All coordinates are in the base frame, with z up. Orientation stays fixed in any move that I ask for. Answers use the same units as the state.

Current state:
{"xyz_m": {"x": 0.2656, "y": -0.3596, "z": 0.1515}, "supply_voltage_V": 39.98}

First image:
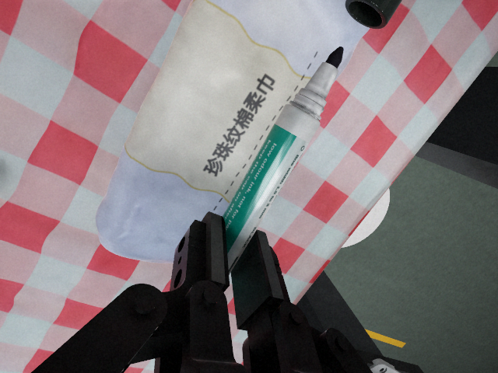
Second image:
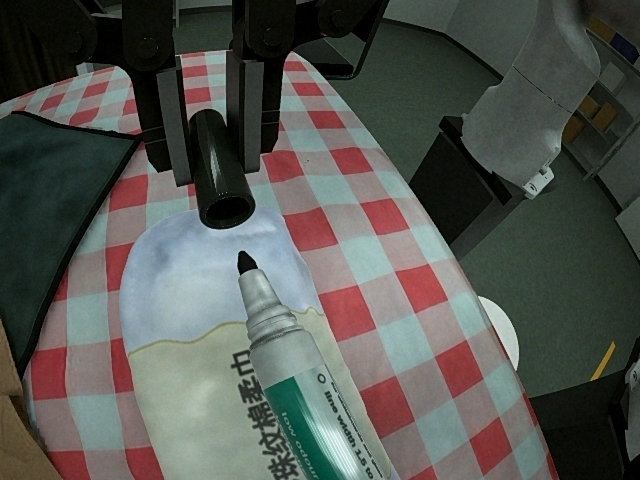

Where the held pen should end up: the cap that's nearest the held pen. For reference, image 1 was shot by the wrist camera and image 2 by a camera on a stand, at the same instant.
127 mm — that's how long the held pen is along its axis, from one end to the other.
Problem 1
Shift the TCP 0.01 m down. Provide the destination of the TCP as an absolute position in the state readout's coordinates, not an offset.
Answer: {"x": 0.2656, "y": -0.3596, "z": 0.1415}
